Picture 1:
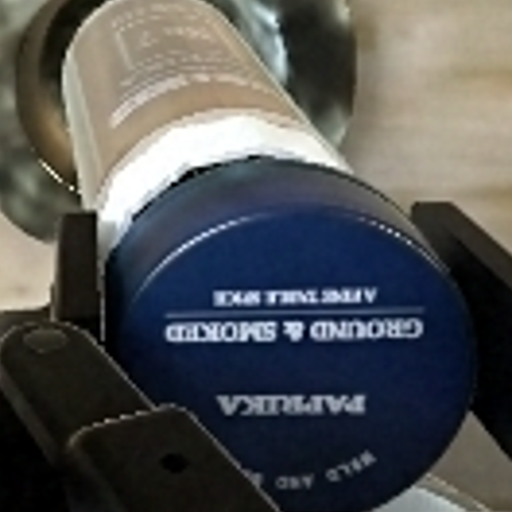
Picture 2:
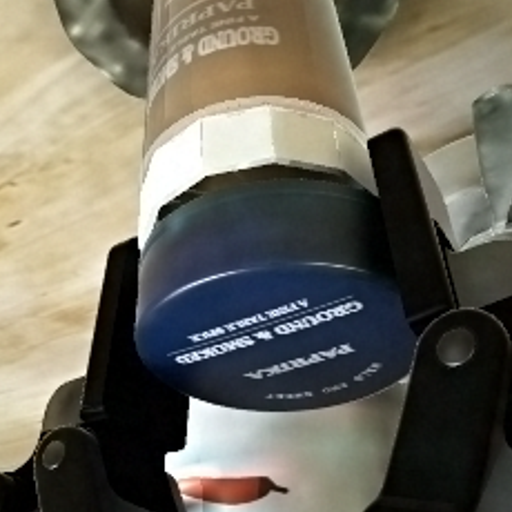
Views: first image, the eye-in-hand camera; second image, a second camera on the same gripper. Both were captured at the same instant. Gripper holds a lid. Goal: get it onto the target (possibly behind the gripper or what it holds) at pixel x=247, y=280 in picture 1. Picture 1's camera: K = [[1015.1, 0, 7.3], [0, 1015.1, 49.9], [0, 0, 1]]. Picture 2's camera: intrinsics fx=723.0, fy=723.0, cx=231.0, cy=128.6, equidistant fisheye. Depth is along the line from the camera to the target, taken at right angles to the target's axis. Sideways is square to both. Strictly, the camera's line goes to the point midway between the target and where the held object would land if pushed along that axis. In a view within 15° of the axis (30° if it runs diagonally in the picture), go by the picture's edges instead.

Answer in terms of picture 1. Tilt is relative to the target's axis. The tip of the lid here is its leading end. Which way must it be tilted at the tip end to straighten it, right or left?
left
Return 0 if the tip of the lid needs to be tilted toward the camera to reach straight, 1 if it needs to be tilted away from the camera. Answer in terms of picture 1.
0
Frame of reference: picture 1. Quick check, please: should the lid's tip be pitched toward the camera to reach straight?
Yes
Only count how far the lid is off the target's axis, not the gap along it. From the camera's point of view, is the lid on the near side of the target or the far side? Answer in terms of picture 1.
The far side.
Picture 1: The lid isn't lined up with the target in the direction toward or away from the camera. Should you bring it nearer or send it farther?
Nearer
